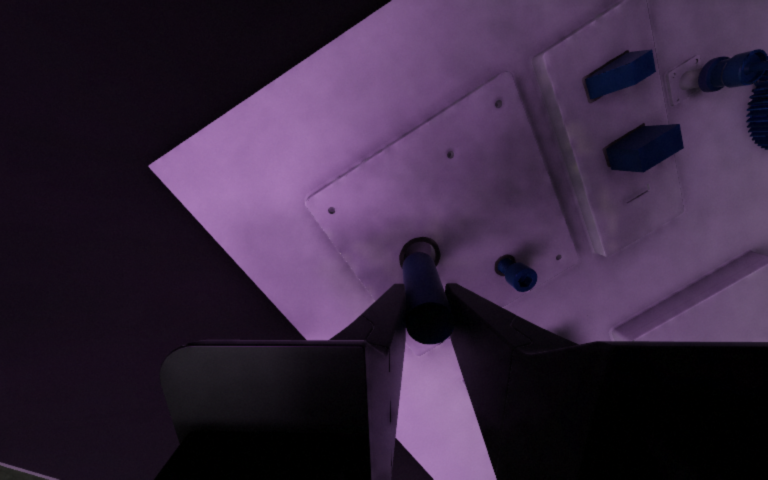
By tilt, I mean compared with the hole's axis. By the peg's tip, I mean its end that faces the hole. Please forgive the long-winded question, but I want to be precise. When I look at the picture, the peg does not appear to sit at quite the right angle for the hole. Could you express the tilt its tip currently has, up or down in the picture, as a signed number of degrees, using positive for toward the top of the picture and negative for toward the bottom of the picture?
-2°
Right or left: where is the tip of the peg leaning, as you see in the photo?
right
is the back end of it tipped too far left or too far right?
left
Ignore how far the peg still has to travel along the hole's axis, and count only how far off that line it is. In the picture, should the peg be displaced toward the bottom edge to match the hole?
No
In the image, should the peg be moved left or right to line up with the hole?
Right
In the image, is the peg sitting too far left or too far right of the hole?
Left
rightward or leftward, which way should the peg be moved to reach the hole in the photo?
rightward
